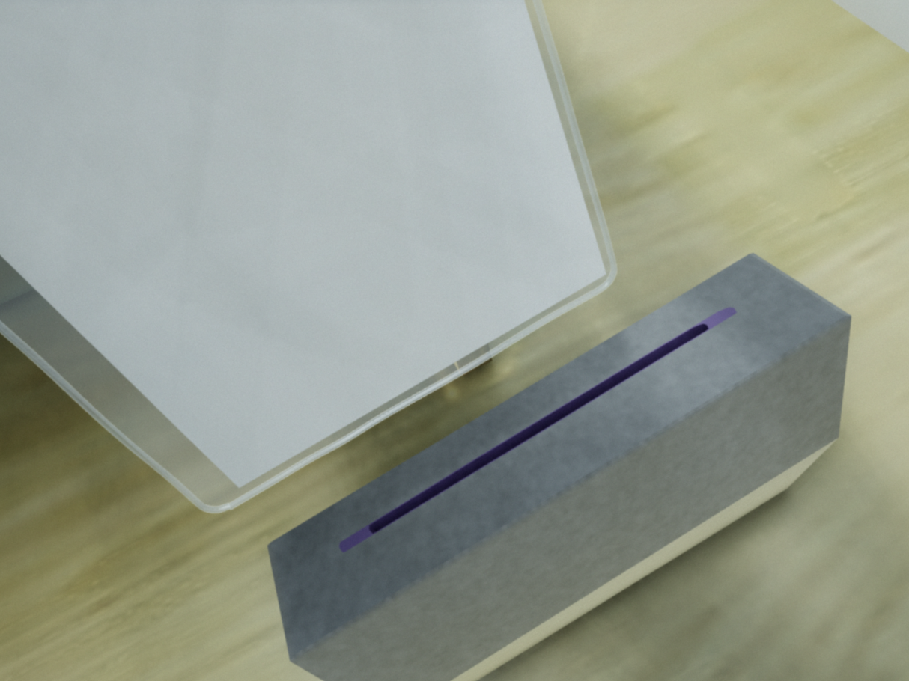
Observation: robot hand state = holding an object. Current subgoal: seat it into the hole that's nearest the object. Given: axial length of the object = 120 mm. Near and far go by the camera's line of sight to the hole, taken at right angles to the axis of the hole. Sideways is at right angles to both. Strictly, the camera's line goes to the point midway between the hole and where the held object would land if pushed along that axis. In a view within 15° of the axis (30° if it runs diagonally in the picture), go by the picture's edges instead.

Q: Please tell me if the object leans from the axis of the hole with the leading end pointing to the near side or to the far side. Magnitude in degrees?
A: near side, 6°

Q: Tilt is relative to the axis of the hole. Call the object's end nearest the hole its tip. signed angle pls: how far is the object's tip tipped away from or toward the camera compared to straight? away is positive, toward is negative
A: -6°

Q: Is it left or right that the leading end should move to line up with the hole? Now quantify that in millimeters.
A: right, 15.7 mm

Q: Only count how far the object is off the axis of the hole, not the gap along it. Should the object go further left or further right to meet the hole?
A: right

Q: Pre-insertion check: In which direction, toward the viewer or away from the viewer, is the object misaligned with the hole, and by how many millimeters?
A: Toward the viewer, 3.9 mm

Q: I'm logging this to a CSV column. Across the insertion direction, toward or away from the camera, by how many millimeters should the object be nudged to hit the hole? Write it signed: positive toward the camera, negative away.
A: -3.9

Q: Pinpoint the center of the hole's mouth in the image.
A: (540, 425)

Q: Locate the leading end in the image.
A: (423, 397)

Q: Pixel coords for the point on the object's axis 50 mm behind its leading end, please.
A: (236, 103)

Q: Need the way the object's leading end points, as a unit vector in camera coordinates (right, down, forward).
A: [0.37, 0.70, 0.62]

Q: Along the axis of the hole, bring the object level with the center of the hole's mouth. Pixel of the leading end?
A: (477, 479)

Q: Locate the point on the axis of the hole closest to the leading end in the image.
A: (499, 336)

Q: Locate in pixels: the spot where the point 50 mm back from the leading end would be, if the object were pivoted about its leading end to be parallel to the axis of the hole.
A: (238, 115)

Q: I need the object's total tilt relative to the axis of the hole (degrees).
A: 6°

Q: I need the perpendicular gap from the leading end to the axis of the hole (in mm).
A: 16.1 mm
